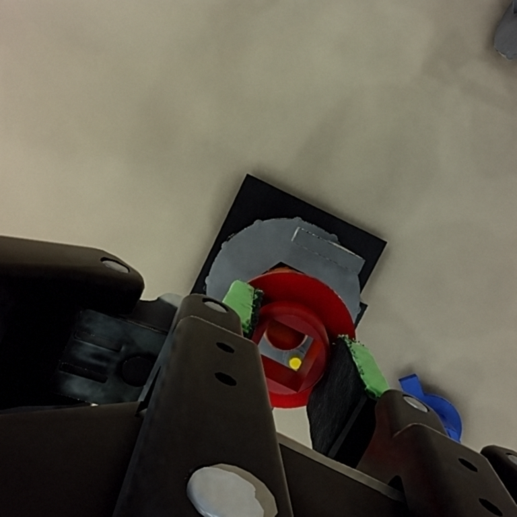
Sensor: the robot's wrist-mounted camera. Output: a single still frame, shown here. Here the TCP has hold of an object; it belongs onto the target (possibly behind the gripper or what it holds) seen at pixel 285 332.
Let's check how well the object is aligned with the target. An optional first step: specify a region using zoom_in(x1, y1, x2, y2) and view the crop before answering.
zoom_in(190, 200, 410, 420)
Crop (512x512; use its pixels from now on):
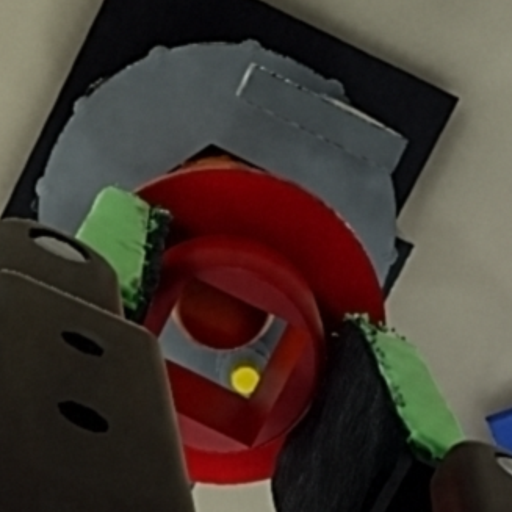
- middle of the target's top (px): [223, 307]
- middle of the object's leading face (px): [221, 321]
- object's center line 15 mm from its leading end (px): [221, 359]
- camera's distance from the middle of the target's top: 14.2 cm
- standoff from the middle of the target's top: 0.7 mm
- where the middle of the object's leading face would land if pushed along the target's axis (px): [221, 319]

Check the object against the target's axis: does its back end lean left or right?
left

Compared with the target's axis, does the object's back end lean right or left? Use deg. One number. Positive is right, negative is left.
-2

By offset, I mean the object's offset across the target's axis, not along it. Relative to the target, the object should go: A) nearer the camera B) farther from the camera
A

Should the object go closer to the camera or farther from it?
Closer
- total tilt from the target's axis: 2 degrees
